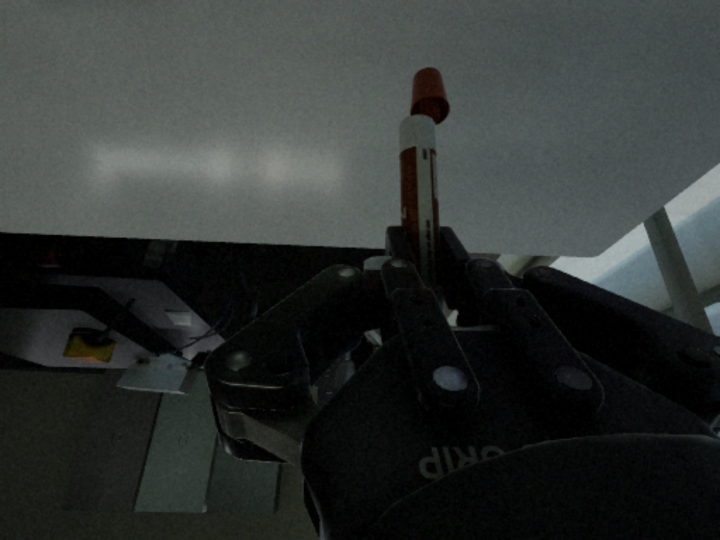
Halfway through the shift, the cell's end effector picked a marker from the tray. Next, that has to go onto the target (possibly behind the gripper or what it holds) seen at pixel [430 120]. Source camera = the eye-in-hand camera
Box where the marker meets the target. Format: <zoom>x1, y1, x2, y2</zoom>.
<zoom>390, 70, 540, 220</zoom>
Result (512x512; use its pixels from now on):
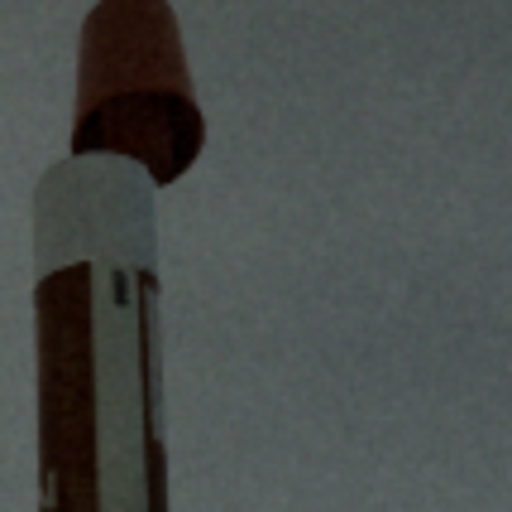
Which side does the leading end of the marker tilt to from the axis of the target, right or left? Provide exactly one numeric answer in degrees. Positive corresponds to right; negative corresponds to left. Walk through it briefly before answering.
Leading end at (92, 190)
30 mm back along its center line: (98, 383)
If it were straight, that would be at (102, 358)
The difference has a component of 5.7 px left
At about 7.62 px/mm, that's 5.7 / 7.62 = 0.7 mm
Its rear end leans asin(0.7 / 30) = 1° that way, so its leading end points right
So: 1
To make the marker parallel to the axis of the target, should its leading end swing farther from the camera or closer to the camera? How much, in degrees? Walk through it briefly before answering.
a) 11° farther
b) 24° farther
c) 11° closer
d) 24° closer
If it were straight, the marker would be seen about 43° from end-on
It's seen about 54° from end-on
Its rear end leans 54 - 43 = 11° farther from the camera, so its leading end points closer to the camera
So: a
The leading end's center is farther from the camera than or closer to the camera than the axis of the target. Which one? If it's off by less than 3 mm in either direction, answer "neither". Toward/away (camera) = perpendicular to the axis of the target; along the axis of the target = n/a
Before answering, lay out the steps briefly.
Leading end at (92, 190), target at (139, 170)
Gap along the axis ≈ 2.4 mm
Pushed straight on, it lands at (91, 178)
Its miss has a component of 0.4 px farther from the camera
Scale that way ≈ 5.61 px/mm
Offset = 0.4 / 5.61 = 0.1 mm
So: neither
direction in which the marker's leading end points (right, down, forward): [0.01, -0.96, 0.26]
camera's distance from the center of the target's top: 19.5 cm
